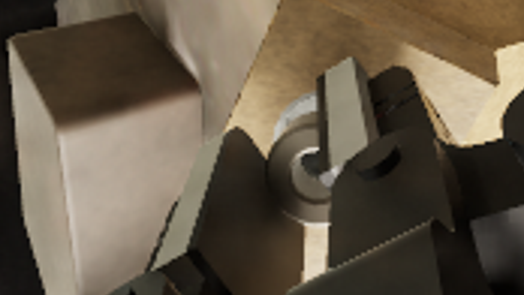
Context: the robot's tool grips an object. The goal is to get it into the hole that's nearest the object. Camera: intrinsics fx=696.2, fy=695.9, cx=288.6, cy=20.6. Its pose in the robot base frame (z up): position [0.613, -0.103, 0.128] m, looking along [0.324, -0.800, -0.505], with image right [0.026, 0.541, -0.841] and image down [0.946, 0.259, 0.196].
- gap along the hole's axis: 4.9 mm
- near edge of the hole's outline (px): (355, 97)
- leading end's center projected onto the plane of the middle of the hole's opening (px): (328, 143)
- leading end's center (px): (323, 157)

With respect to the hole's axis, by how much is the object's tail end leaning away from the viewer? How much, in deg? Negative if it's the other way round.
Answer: -14.4

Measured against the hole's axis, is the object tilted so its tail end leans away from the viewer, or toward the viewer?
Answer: toward

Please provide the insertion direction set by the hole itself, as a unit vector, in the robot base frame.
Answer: [0.00, -0.70, -0.72]

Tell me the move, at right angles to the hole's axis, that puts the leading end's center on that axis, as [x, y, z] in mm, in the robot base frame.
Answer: [1.0, 1.1, -1.1]
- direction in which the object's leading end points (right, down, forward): [0.16, -0.09, 0.98]
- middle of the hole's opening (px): (337, 149)
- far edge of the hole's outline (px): (320, 197)
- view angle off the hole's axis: 30.7°
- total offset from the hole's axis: 1.8 mm
